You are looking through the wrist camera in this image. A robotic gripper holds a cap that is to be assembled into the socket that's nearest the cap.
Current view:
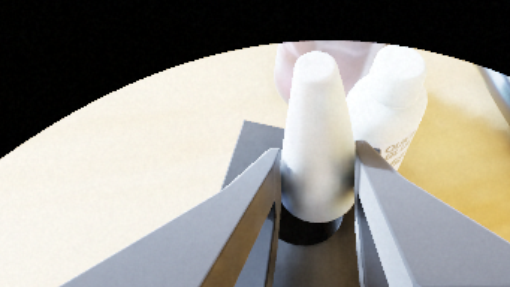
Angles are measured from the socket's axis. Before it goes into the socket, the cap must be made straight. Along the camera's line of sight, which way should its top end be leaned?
Away from the camera
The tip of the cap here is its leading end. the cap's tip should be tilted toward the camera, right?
yes
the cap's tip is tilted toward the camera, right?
no
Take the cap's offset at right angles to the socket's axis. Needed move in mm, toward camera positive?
6 mm
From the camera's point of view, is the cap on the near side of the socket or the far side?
The far side.
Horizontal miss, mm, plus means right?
3 mm
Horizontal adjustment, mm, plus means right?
-3 mm
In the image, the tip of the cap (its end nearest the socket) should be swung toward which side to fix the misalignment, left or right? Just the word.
left
